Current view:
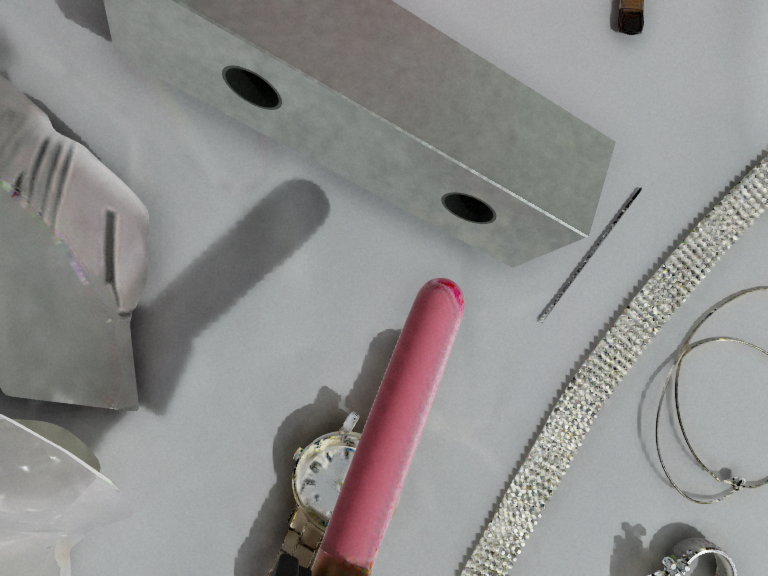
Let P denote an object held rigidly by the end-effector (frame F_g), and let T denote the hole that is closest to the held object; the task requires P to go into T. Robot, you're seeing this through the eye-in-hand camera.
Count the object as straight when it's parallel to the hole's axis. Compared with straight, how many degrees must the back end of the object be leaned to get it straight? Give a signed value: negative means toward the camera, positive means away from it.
+2°
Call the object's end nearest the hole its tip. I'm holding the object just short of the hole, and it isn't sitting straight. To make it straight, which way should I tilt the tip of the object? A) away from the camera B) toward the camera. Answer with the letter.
B
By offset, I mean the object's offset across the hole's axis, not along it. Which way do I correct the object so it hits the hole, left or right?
left
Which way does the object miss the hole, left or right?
right
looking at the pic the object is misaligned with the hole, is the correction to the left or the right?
to the left
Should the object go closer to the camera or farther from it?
Closer
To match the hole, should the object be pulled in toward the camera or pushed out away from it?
Pulled in
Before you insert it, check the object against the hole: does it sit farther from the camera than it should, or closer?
Farther
